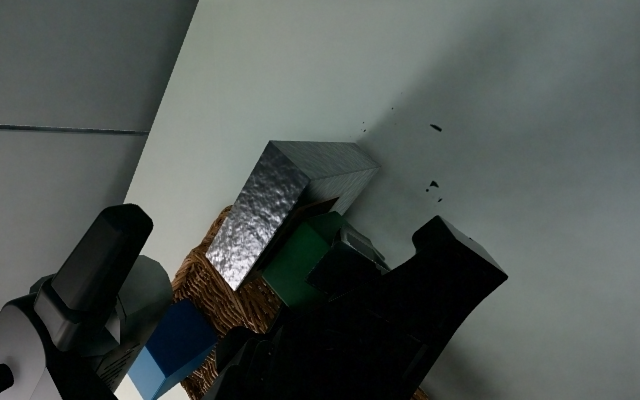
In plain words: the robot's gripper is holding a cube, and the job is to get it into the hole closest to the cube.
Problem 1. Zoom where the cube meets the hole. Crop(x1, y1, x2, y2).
crop(230, 130, 410, 310)
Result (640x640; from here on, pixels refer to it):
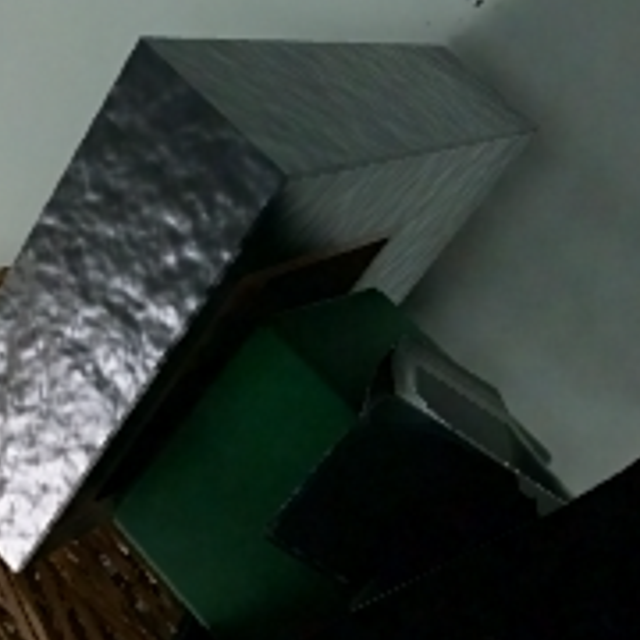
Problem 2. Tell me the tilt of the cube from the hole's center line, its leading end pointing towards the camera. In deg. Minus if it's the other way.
+0.3
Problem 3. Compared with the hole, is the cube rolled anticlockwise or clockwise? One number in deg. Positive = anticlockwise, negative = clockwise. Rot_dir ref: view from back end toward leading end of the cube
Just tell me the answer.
-7.1
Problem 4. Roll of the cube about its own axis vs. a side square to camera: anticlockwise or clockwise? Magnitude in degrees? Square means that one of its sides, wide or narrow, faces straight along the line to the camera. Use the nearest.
Anticlockwise, 28.0°
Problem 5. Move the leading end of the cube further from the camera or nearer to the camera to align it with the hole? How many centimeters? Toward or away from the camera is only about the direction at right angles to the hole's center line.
Can't tell exactly from this view: probably between 1.8 cm nearer and 0.6 cm nearer. A closer look or another angle would help.
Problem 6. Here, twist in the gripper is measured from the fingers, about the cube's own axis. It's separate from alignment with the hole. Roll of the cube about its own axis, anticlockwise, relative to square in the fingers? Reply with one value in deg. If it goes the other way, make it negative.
-0.8
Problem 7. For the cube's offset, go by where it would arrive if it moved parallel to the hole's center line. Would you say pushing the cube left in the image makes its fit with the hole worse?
Yes
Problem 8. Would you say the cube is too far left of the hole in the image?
Yes
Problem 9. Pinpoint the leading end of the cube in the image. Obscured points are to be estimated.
(249, 390)
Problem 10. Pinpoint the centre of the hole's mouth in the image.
(250, 362)
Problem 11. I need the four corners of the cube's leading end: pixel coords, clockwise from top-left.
(263, 313), (376, 282), (239, 446), (102, 515)
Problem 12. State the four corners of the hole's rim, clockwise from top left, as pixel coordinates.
(243, 287), (392, 235), (255, 414), (89, 505)
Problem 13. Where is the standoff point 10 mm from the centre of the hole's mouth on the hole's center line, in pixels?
(288, 401)
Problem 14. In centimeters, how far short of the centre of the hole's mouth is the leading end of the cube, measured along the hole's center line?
0.1 cm
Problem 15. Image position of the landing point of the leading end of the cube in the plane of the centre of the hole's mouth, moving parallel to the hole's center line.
(245, 386)
